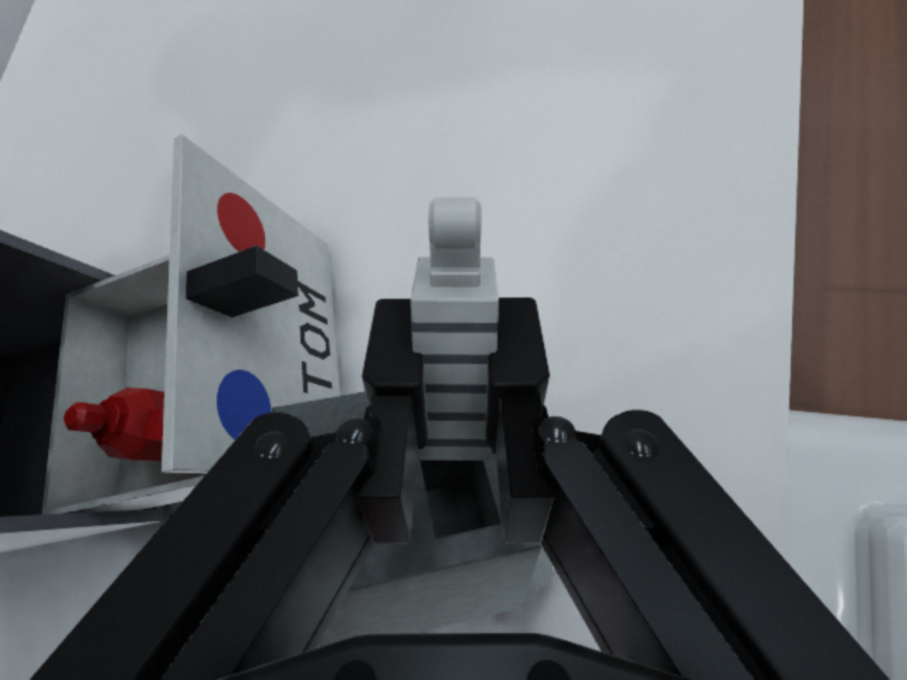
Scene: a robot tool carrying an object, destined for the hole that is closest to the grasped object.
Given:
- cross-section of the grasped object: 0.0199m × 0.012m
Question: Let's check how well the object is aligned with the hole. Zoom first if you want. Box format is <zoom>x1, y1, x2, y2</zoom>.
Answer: <zoom>270, 100, 830, 660</zoom>
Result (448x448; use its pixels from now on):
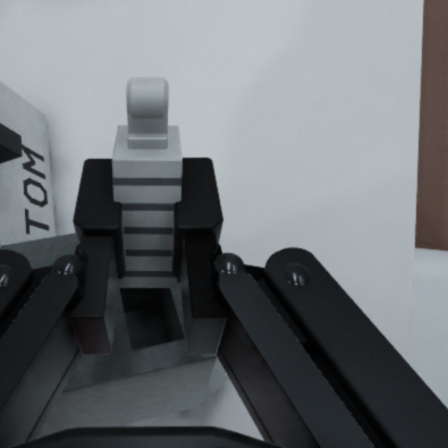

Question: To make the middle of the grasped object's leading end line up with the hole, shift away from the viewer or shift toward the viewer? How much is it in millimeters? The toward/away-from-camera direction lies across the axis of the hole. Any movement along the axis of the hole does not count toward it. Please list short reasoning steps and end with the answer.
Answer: Leading end at (147, 255), hole at (149, 306)
Gap along the axis ≈ 29.5 mm
Pushed straight in, it lands at (148, 315)
Its miss has a component of 9.2 px toward the viewer
Scale that way ≈ 3.37 px/mm
Offset = 9.2 / 3.37 = 2.7 mm
So: 2.7 mm away

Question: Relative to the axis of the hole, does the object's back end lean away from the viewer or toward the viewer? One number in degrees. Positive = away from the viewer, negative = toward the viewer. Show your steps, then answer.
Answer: Leading end at (147, 255)
30 mm back along its center line: (147, 130)
If it were straight, that would be at (147, 153)
The difference has a component of 27.1 px away from the viewer
At about 3.76 px/mm, that's 27.1 / 3.76 = 7.2 mm
Its back end leans asin(7.2 / 30) = 14° that way, so its leading end points toward the viewer
So: 14

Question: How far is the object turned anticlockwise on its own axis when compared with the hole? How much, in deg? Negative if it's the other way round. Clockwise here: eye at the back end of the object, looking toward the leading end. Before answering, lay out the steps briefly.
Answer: Across its leading end, its midline runs from (120, 254) to (175, 255)
Matched to the hole, that would run from (121, 259) to (174, 251)
So it's rolled about 13° clockwise
So: -13
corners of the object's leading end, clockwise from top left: (123, 226), (173, 227), (177, 289), (117, 288)
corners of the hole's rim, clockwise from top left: (117, 276), (164, 267), (184, 338), (131, 350)
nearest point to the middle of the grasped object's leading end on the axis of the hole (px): (149, 244)
